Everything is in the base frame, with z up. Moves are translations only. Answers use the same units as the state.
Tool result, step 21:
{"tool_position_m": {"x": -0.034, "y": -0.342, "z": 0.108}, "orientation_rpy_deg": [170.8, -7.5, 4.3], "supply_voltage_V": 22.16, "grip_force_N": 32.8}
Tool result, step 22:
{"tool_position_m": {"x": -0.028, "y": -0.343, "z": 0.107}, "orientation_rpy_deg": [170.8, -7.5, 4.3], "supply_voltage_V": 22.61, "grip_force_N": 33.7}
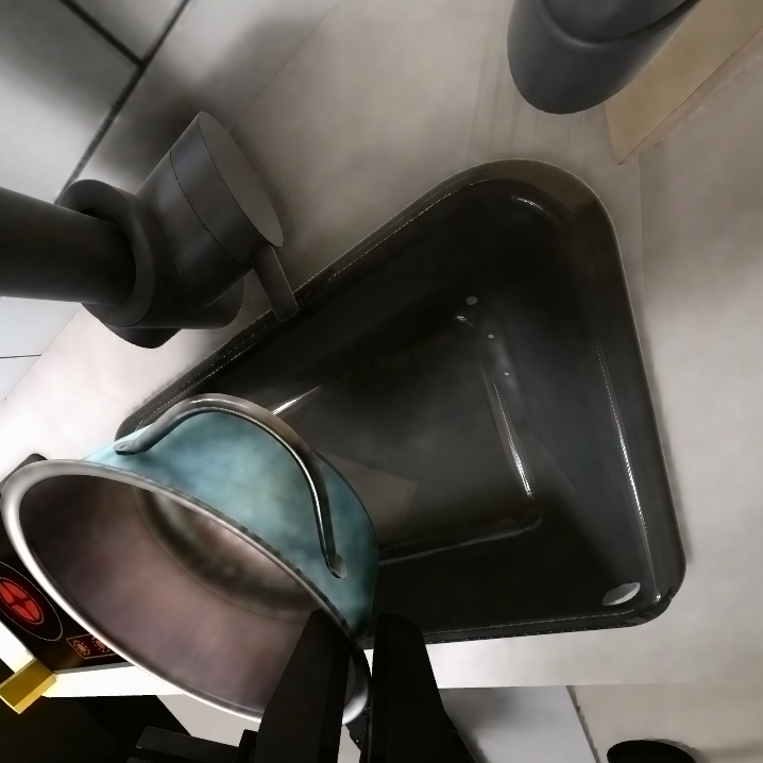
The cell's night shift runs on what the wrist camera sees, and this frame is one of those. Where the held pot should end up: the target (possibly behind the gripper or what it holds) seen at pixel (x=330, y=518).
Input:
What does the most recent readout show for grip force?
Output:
33.7 N

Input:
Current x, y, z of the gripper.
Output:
{"x": -0.028, "y": -0.343, "z": 0.107}
